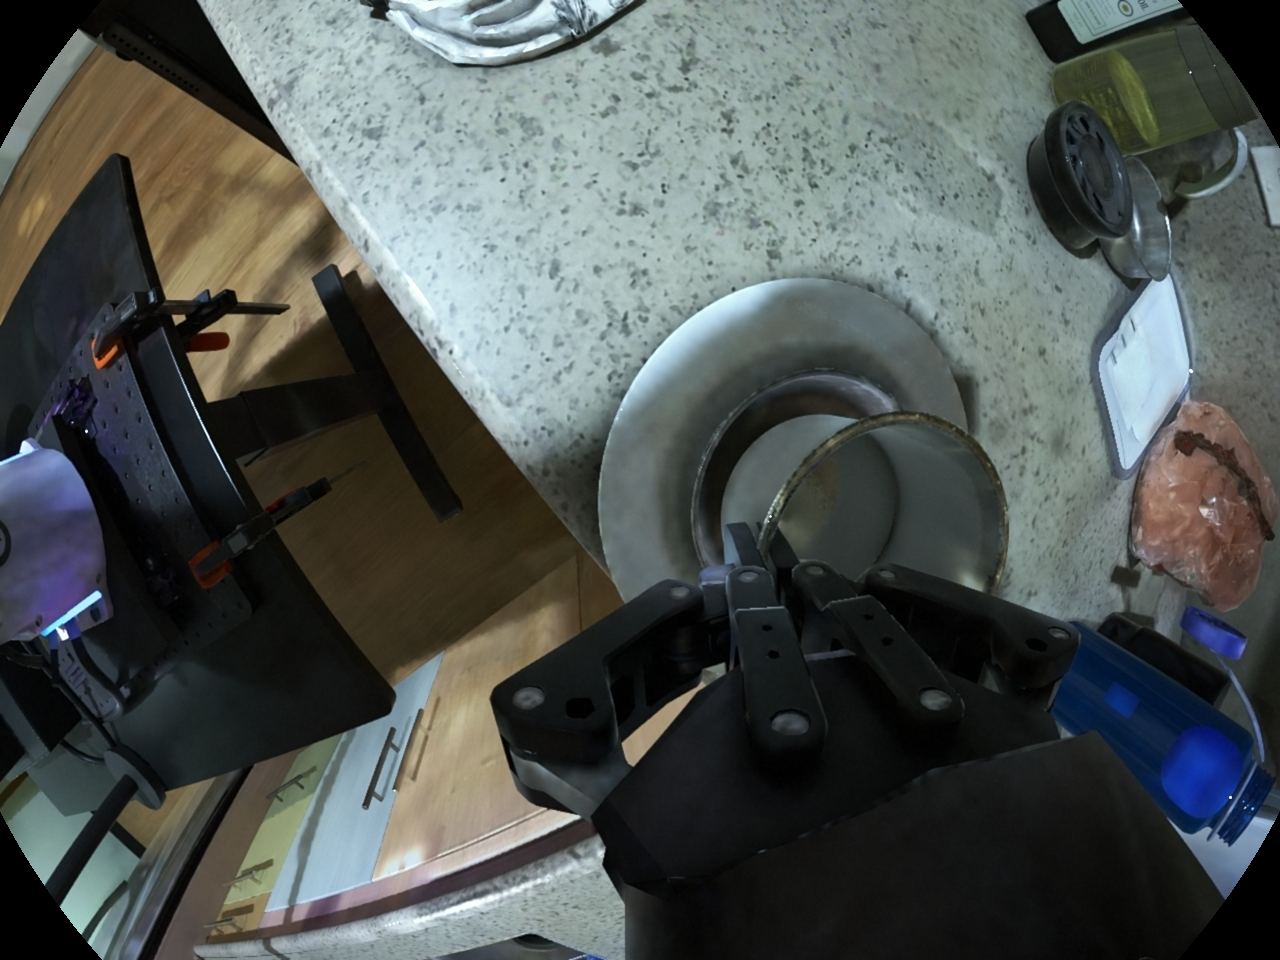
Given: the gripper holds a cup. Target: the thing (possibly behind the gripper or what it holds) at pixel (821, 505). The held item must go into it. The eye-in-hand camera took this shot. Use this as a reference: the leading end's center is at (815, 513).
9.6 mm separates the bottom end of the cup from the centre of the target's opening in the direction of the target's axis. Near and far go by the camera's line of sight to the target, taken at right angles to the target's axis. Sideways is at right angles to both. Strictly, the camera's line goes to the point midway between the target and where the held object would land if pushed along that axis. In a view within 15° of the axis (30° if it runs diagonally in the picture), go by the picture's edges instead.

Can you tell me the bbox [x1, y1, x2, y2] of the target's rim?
[696, 373, 921, 619]
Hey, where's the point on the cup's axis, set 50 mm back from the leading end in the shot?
(861, 543)
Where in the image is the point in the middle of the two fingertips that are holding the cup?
(747, 551)
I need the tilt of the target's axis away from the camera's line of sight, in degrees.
33°
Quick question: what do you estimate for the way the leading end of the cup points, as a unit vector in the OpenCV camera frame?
[-0.03, -0.16, 0.99]
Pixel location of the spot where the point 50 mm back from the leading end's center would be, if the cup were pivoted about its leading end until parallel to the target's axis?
(872, 552)
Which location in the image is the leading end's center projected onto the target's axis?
(830, 510)
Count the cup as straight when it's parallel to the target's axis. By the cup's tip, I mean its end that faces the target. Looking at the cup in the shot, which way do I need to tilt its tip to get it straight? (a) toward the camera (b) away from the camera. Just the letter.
a
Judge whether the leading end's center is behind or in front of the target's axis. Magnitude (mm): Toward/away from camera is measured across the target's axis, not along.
in front, 7.1 mm
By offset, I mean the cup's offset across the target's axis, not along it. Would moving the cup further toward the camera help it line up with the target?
No
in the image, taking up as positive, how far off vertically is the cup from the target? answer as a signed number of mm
-5.0 mm
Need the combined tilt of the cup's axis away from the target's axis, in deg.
8°
